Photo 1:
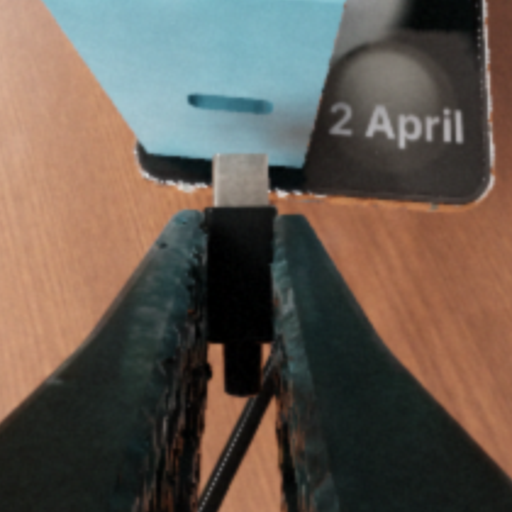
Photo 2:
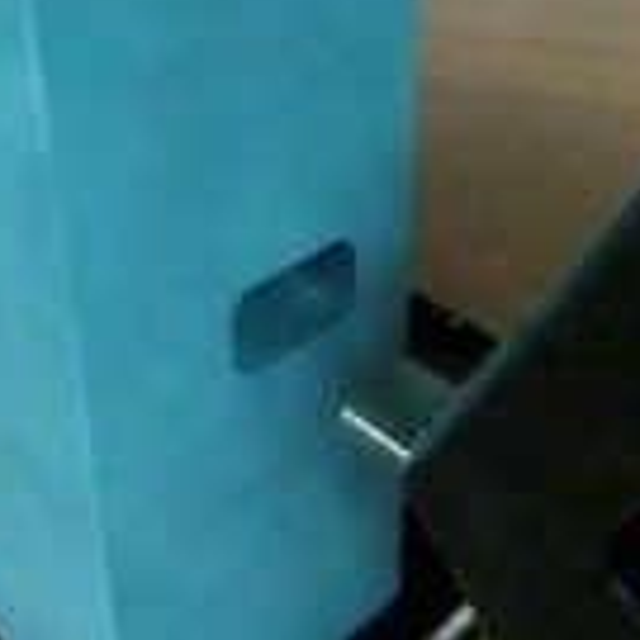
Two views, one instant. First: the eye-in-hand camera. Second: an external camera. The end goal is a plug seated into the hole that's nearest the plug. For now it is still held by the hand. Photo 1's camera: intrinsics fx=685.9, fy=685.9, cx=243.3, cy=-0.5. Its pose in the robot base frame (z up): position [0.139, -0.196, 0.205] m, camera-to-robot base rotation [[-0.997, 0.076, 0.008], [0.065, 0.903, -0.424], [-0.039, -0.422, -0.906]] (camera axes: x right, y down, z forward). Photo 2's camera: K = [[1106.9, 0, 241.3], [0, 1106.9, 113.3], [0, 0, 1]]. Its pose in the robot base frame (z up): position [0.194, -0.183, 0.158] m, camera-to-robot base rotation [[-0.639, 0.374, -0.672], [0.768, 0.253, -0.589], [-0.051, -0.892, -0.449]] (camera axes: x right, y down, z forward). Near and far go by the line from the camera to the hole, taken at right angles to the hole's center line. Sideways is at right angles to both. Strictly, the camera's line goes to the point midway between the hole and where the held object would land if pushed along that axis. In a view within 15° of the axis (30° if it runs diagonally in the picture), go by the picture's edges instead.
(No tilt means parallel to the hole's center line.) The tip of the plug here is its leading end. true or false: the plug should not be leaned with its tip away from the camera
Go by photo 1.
false
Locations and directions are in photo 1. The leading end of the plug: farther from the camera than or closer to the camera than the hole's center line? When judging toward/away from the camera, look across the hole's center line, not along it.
Farther
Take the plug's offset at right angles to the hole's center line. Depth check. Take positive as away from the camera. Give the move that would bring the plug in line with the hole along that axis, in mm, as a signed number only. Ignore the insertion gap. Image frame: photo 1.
-5.2
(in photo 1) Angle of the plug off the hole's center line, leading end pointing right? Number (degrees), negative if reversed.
-6.7
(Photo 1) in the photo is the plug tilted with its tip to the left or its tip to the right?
left
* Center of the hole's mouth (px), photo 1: (230, 104)
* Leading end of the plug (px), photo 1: (240, 154)
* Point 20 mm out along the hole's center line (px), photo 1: (214, 249)
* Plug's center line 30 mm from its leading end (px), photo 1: (242, 380)
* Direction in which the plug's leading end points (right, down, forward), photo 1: [-0.01, -0.95, 0.31]
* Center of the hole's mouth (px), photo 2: (296, 306)
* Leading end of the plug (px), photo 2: (371, 390)
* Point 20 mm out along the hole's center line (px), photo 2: (520, 447)
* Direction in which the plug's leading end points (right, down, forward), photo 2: [-0.73, -0.38, 0.56]
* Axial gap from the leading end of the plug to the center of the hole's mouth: 5.9 mm
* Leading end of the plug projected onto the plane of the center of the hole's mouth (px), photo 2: (315, 353)
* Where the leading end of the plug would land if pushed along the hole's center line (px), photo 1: (244, 115)
